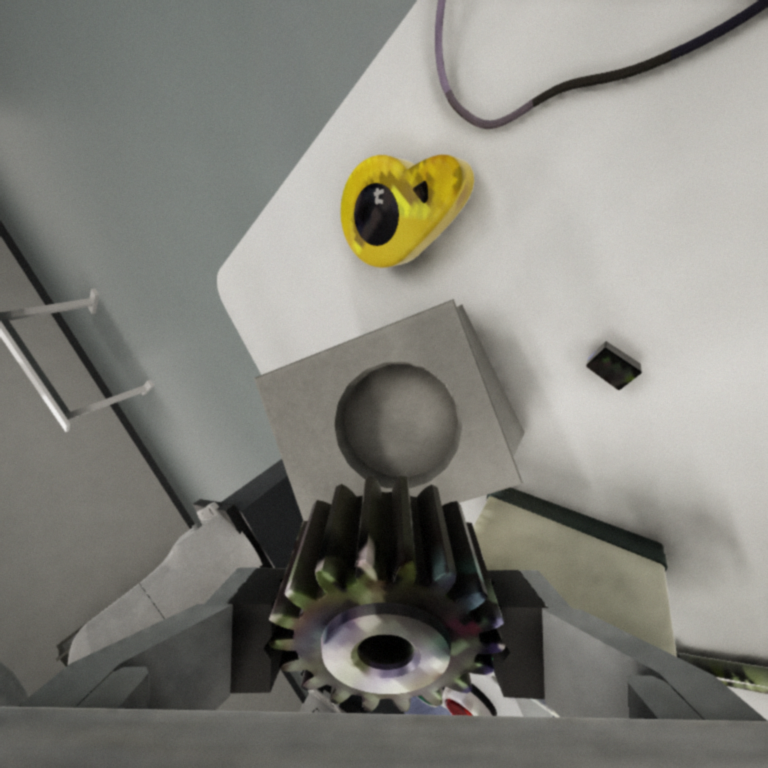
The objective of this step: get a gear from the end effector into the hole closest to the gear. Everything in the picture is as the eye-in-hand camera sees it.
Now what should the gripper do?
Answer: Swing the gear's back end 13 deg to the left and 17 deg toward the viewer, pivoting on its leading end. Move the gear 10.6 mm to the left and 27.3 mm toward the viewer. Then guide it straight in.
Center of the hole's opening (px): (396, 425)
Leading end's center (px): (386, 546)
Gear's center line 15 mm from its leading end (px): (386, 599)
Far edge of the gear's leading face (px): (359, 602)
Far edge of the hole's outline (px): (375, 484)
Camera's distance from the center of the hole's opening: 12.8 cm
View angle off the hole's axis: 10 deg
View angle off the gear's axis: 49 deg
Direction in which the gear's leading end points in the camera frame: [0.02, -0.35, 0.94]
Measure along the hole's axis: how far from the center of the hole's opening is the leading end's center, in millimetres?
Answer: Unclear when looking along the axis: probably 32 to 46 mm. A side view would help.
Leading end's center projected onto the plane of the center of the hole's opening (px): (398, 496)
